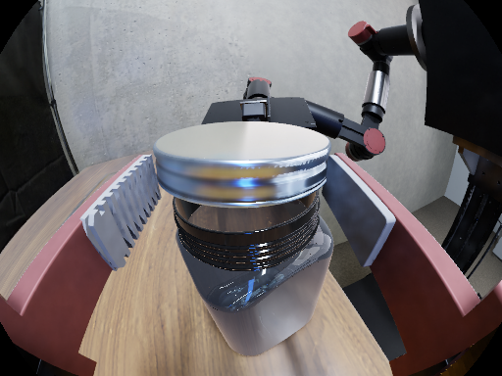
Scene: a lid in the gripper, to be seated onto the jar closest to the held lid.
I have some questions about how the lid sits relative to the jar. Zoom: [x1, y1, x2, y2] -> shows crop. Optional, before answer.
[90, 10, 400, 320]
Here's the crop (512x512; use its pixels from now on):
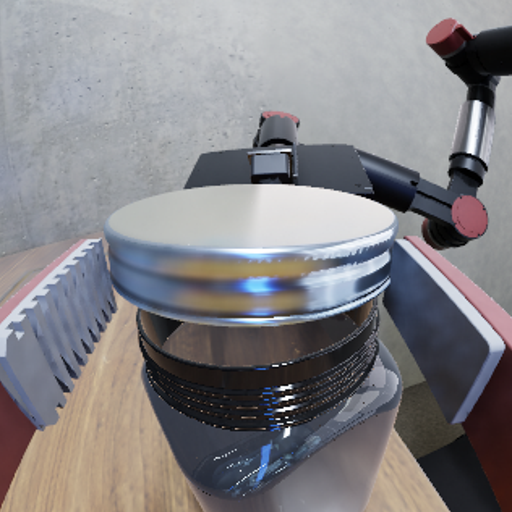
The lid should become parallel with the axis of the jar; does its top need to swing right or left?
left
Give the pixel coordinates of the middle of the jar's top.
(254, 289)
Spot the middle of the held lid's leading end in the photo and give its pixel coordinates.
(251, 254)
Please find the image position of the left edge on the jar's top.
(139, 301)
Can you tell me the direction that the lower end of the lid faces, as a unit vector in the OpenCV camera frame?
[0.00, 0.89, 0.46]
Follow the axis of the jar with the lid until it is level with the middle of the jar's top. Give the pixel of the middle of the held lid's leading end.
(255, 289)
